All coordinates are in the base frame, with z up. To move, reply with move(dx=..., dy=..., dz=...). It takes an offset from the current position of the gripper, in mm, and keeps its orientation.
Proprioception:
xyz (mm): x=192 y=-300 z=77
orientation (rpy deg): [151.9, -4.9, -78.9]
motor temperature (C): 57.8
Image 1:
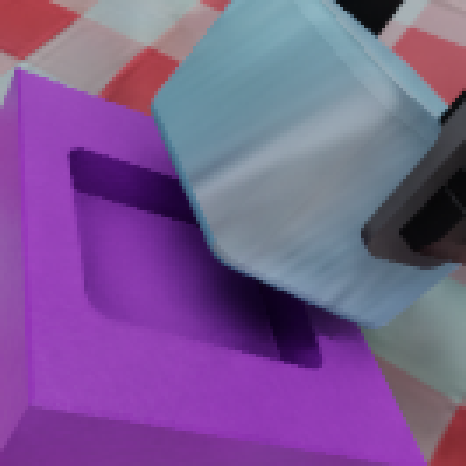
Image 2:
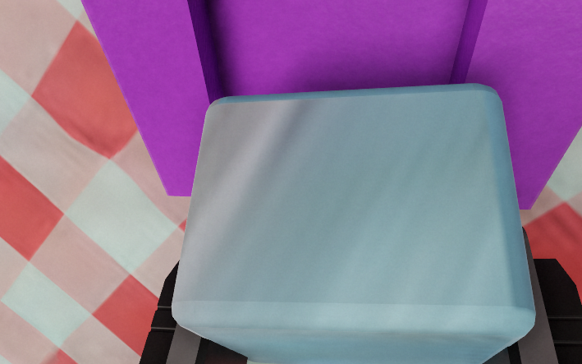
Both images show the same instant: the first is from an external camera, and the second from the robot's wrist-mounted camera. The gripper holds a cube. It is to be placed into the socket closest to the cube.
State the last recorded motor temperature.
57.8 C

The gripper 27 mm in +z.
move(dx=0, dy=0, dz=27)
